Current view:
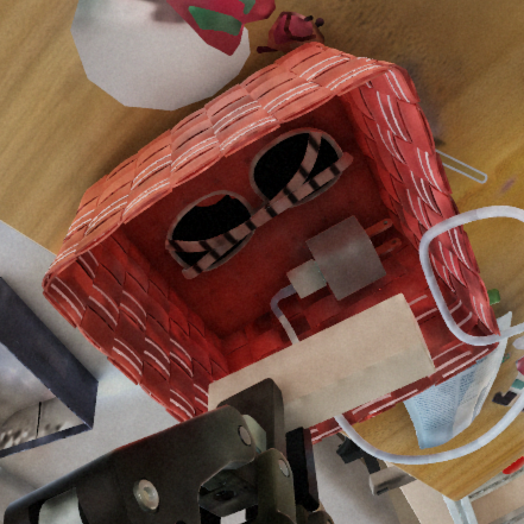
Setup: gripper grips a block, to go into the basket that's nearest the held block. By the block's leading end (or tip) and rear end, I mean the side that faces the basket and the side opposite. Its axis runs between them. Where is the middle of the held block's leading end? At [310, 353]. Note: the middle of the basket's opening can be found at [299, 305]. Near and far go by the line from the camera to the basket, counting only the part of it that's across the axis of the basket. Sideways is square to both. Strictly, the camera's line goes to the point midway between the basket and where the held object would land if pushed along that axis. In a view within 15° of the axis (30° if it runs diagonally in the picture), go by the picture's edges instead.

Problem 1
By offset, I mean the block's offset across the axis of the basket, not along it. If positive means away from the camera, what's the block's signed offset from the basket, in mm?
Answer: +9 mm
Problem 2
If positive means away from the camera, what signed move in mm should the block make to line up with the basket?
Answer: -9 mm
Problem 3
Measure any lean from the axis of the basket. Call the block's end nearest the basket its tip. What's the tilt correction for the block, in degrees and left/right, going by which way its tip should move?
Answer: 8° left
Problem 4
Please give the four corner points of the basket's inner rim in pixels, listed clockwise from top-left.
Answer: [43, 270], [386, 61], [489, 334], [237, 465]
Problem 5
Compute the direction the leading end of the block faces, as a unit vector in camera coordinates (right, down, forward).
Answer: [-0.01, -0.65, 0.76]
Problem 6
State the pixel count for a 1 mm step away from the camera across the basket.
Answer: 2.2
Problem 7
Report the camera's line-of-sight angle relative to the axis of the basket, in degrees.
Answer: 39 degrees
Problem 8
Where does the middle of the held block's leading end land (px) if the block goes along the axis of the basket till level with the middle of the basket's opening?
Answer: [299, 325]
